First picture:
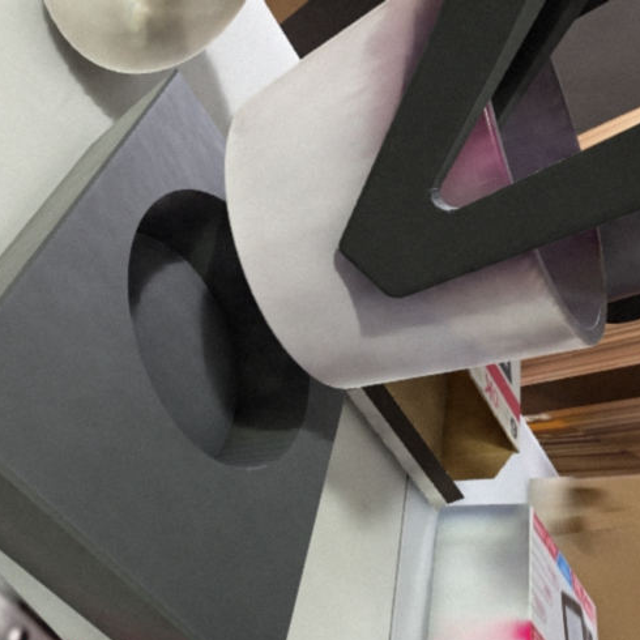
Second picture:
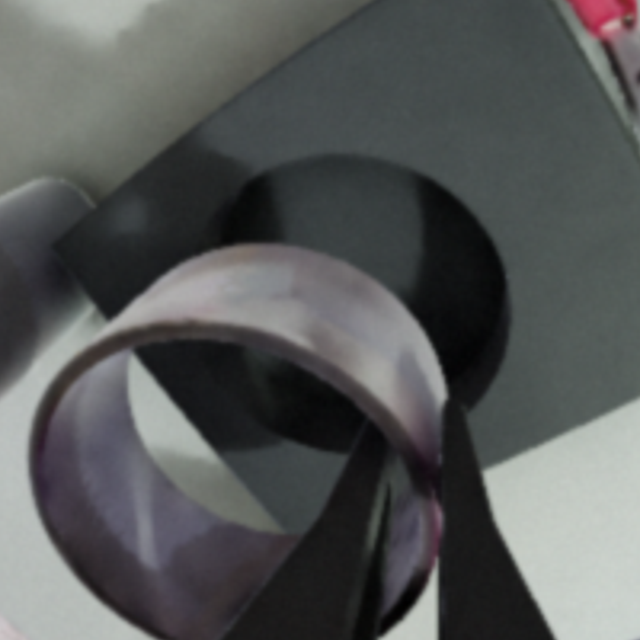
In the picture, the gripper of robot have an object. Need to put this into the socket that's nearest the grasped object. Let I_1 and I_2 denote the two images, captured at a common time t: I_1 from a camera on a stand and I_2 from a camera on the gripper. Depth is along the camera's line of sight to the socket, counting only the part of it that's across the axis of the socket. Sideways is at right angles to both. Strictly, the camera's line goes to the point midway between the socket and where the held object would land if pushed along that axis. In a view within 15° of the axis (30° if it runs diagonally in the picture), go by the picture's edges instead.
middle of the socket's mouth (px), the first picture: [231, 326]
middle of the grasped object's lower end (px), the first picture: [317, 239]
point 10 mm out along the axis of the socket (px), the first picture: [264, 314]
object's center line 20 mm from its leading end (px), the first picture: [407, 202]
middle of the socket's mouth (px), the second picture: [344, 316]
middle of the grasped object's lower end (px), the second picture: [274, 409]
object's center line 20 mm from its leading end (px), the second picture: [252, 456]
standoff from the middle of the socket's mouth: 22 mm
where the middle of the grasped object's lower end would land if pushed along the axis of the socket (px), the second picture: [294, 365]
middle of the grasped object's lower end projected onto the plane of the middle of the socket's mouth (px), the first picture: [240, 273]
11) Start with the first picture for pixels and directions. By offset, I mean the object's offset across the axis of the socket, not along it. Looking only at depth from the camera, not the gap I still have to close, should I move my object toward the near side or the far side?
Toward the near side.
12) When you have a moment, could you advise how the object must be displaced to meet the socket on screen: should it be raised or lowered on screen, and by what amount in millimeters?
Lowered, 13 mm
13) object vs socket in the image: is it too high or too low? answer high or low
high
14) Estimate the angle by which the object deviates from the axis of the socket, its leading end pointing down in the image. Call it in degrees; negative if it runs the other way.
-1.6
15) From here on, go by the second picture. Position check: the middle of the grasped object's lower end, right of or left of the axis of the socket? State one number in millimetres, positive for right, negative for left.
-7
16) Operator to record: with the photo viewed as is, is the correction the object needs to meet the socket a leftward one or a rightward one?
Rightward
